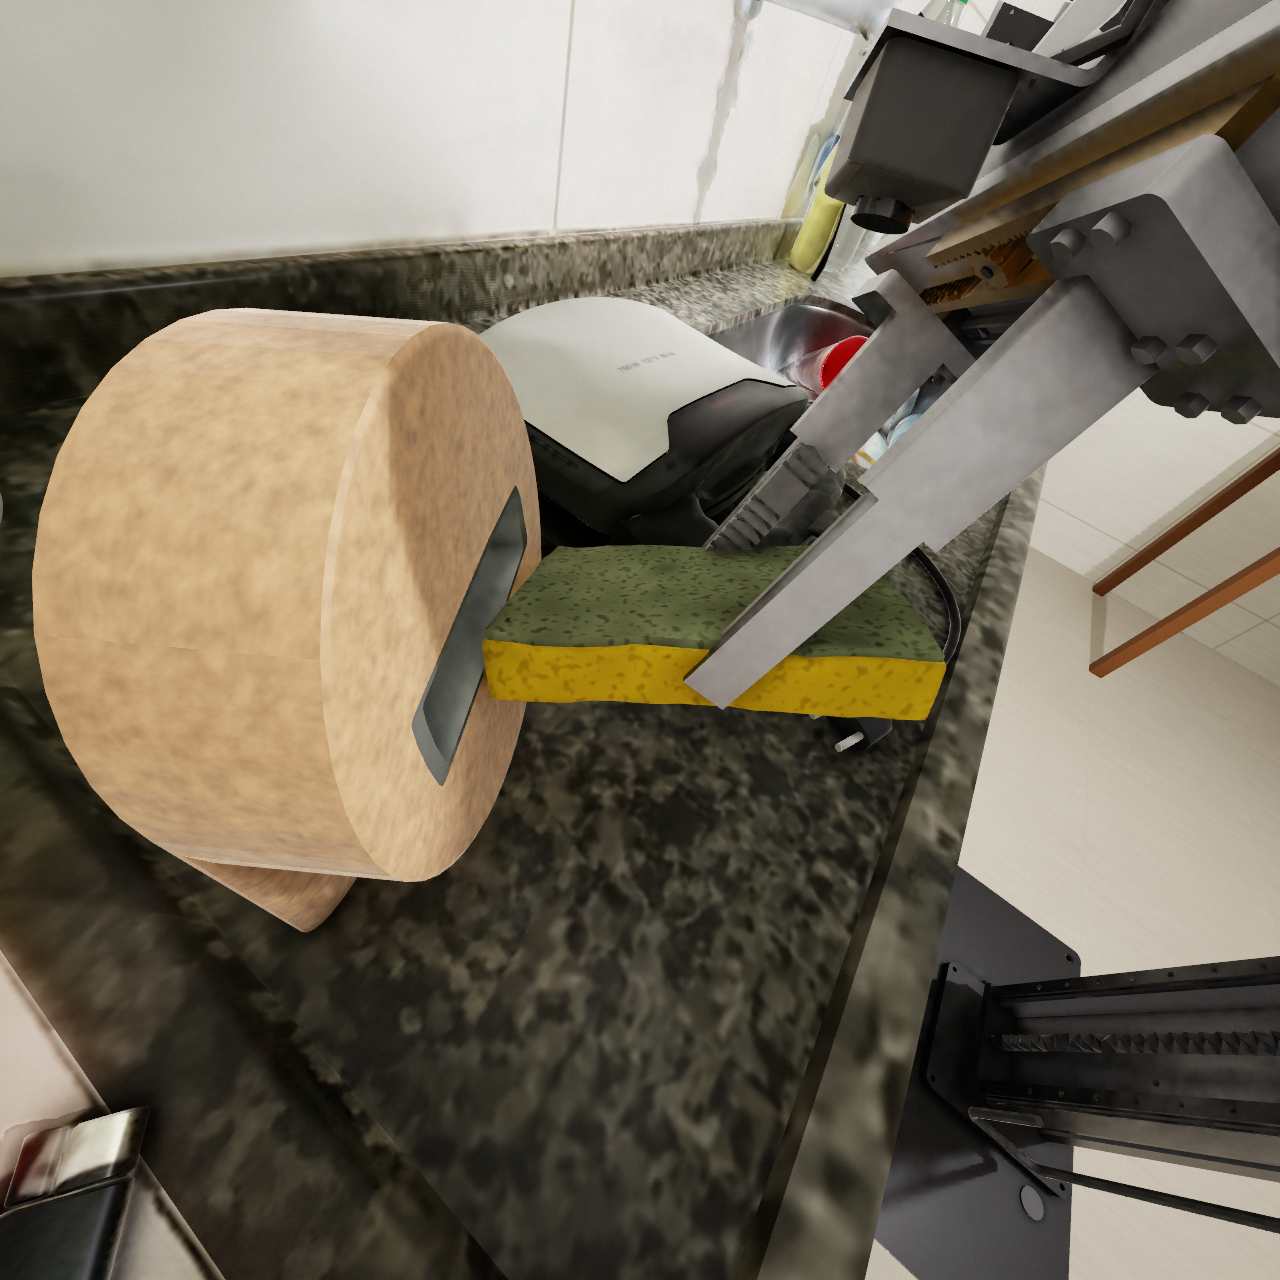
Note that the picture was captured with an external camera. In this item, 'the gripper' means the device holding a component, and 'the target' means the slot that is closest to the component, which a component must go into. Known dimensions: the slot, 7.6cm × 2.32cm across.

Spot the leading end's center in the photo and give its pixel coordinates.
(525, 607)

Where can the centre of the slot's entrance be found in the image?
(484, 611)

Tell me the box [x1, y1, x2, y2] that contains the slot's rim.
[425, 503, 523, 760]

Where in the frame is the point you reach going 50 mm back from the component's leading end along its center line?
(687, 613)

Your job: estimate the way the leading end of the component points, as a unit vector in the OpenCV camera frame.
[-1.00, -0.04, 0.08]

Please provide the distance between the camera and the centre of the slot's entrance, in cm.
13.7 cm

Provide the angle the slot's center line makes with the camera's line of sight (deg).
71°

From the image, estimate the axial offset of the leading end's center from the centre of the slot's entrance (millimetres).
4 mm

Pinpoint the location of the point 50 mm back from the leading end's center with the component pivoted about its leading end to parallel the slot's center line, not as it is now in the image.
(686, 621)

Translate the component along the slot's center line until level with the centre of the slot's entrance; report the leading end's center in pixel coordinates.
(512, 606)

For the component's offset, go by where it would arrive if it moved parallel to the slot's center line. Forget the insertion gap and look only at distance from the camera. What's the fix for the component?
Move it toward the camera.

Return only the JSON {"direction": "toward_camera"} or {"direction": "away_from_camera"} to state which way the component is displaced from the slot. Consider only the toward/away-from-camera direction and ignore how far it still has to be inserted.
{"direction": "away_from_camera"}

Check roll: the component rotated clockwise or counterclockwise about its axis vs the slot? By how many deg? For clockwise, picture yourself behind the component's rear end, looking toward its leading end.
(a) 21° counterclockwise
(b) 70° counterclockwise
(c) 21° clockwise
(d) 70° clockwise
c

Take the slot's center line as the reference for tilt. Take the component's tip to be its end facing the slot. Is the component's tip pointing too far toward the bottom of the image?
Yes

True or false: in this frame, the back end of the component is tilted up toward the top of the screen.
True

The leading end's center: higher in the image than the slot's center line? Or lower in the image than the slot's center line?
Higher

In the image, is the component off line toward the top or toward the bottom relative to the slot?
Toward the top

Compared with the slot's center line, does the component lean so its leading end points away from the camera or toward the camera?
Away

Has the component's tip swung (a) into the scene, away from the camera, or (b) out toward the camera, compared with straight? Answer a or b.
a
